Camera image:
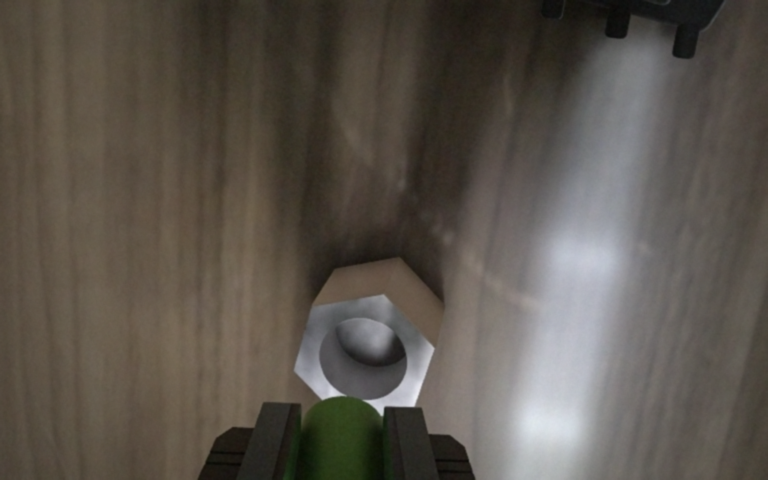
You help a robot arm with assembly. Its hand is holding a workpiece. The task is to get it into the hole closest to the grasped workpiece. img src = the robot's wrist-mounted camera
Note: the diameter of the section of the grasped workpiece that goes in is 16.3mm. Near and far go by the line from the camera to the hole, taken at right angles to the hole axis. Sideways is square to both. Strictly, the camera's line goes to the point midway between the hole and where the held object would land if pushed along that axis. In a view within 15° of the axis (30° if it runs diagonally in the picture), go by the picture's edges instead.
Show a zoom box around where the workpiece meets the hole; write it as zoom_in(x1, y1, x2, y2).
zoom_in(230, 240, 470, 480)
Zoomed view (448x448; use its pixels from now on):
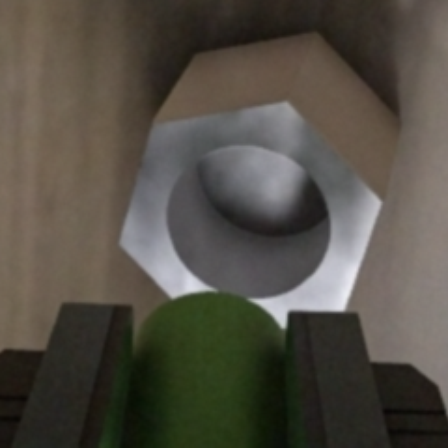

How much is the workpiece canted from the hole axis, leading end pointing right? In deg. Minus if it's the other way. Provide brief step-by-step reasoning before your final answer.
Leading end at [210, 355]
10 mm back along its center line: [207, 419]
If it were straight, that would be at [190, 407]
The difference has a component of 20.1 px right
At about 10.41 px/mm, that's 20.1 / 10.41 = 1.9 mm
Its tail end leans asin(1.9 / 10) = 11° that way, so its leading end points left
Answer: -11

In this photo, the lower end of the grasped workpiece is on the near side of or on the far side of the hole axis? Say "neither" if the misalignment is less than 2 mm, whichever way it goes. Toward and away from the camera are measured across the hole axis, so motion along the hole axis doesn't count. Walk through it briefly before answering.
Leading end at [210, 355], hole at [248, 223]
Gap along the axis ≈ 20.9 mm
Pushed straight in, it lands at [246, 264]
Its miss has a component of 39.2 px to the far side
Scale that way ≈ 7.88 px/mm
Offset = 39.2 / 7.88 = 5.0 mm
Answer: Far side

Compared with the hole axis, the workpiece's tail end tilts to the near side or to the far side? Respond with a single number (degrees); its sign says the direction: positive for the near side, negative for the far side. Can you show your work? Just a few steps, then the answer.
Leading end at [210, 355]
10 mm back along its center line: [207, 419]
If it were straight, that would be at [190, 407]
The difference has a component of 6.4 px to the far side
At about 8.99 px/mm, that's 6.4 / 8.99 = 0.7 mm
Its tail end leans asin(0.7 / 10) = 4° that way, so its leading end points to the near side
Answer: -4
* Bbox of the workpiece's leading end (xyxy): [131, 289, 289, 418]
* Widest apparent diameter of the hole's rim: 167 px
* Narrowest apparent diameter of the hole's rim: 149 px
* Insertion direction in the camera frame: [0.15, -0.28, 0.95]
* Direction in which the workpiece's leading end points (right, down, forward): [-0.01, -0.41, 0.91]
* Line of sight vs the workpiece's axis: 37°
